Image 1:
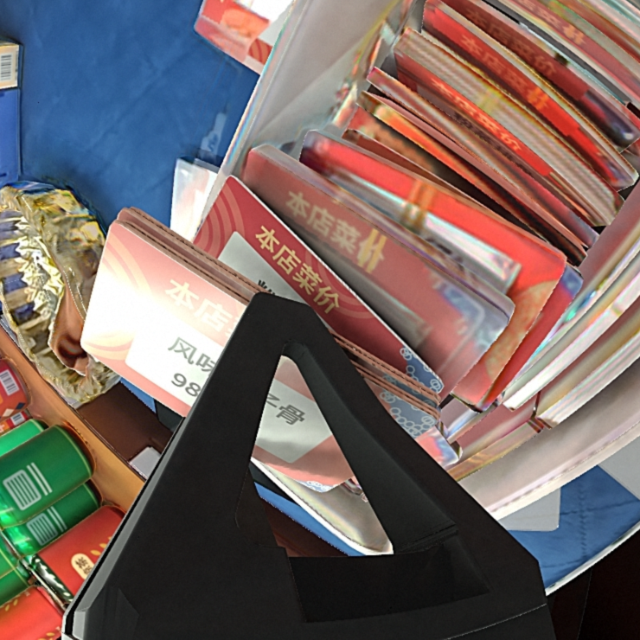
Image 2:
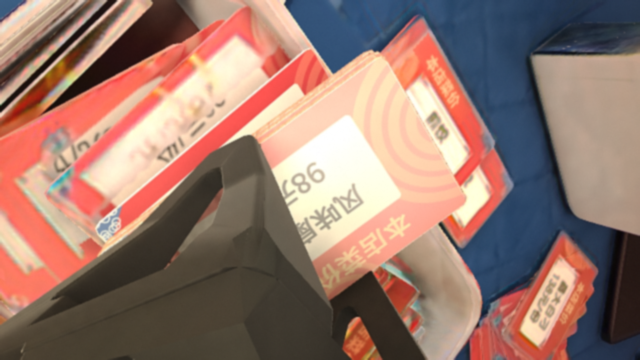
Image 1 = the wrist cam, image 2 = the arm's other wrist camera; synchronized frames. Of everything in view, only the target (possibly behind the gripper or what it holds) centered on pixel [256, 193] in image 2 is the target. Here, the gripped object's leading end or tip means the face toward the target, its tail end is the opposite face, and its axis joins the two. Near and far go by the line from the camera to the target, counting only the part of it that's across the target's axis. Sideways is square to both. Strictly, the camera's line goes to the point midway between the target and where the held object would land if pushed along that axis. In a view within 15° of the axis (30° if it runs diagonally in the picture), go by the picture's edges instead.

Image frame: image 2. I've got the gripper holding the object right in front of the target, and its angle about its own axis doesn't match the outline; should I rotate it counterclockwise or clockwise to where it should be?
Rotate it 2° clockwise.

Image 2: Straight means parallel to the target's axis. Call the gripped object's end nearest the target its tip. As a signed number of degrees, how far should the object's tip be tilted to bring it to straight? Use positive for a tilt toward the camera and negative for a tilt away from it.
+6°

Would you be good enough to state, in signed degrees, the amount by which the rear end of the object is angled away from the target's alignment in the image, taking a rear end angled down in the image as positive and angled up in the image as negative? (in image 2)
+17°

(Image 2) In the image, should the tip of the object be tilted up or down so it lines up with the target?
down

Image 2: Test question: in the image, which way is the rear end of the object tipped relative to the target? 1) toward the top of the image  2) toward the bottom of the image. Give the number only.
2

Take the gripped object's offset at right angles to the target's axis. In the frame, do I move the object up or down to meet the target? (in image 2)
up

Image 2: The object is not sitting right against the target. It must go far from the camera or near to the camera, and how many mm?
Near to the camera, by 1 mm.

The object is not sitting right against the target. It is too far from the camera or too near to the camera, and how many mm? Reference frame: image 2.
Too far from the camera, by 1 mm.
